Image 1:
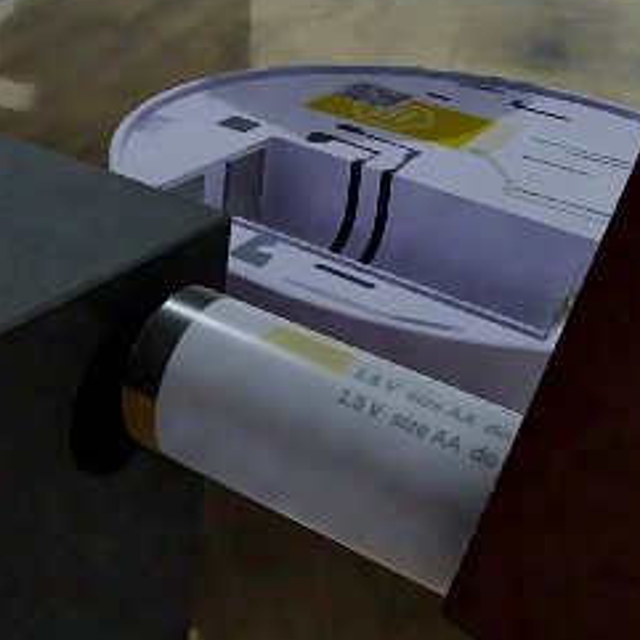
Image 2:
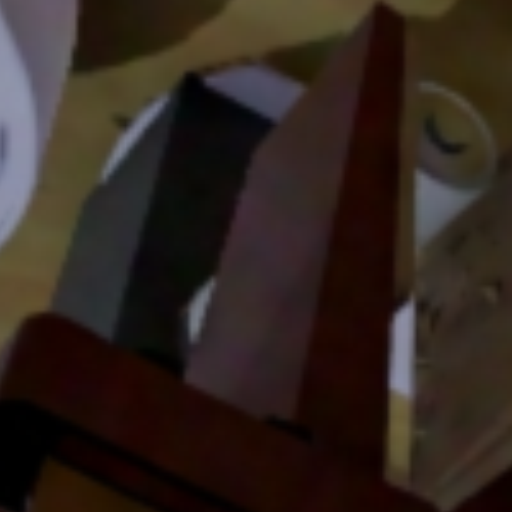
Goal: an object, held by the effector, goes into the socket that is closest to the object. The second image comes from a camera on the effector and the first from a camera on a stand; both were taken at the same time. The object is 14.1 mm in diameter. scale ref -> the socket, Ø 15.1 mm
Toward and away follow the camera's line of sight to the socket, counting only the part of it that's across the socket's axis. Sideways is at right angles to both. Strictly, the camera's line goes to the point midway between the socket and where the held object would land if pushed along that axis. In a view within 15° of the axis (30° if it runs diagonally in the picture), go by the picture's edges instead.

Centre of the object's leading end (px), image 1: (167, 361)
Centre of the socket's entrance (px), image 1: (125, 393)
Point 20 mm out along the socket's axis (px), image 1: (328, 487)
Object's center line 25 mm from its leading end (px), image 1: (437, 483)
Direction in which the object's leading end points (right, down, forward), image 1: [-0.81, -0.24, 0.53]
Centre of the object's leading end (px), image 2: (225, 345)
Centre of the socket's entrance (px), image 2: (229, 336)
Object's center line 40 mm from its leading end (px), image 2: (399, 177)
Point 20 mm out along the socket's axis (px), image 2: (307, 266)
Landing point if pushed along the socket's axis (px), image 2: (214, 355)
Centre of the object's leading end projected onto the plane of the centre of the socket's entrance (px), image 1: (139, 349)
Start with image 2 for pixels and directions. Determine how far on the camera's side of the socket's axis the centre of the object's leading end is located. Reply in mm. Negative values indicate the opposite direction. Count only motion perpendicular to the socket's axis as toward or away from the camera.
4.0
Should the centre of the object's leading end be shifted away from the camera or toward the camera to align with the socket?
Away
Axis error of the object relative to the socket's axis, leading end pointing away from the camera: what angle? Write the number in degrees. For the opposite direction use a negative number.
-1
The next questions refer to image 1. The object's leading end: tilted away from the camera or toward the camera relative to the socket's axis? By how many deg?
Toward, 1°
